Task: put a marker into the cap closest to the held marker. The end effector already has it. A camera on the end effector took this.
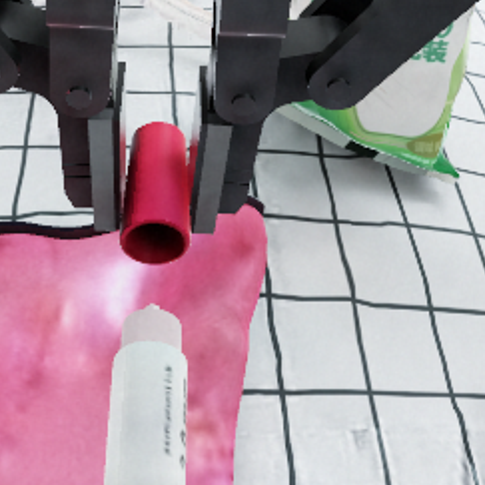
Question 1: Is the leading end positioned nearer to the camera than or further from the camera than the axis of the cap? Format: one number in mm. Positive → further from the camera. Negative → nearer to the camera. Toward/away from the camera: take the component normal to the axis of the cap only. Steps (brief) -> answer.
Leading end at [152, 306], cap at [154, 243]
Gap along the axis ≈ 16.6 mm
Pushed straight in, it lands at [154, 248]
Its miss has a component of 4.9 px further from the camera
Scale that way ≈ 2.84 px/mm
Offset = 4.9 / 2.84 = 1.7 mm
Answer: 1.7
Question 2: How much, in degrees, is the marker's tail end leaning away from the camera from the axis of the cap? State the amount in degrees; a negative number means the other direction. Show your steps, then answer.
Leading end at [152, 306]
30 mm back along its center line: [147, 423]
If it were straight, that would be at [149, 429]
The difference has a component of 5.4 px nearer to the camera
At about 2.34 px/mm, that's 5.4 / 2.34 = 2.3 mm
Its tail end leans asin(2.3 / 30) = 4° that way, so its leading end points further from the camera
Answer: -4
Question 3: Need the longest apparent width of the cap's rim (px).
61
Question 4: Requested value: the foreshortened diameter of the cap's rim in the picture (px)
40
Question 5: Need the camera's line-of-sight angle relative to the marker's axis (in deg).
49
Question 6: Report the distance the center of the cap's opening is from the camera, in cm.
17.2 cm
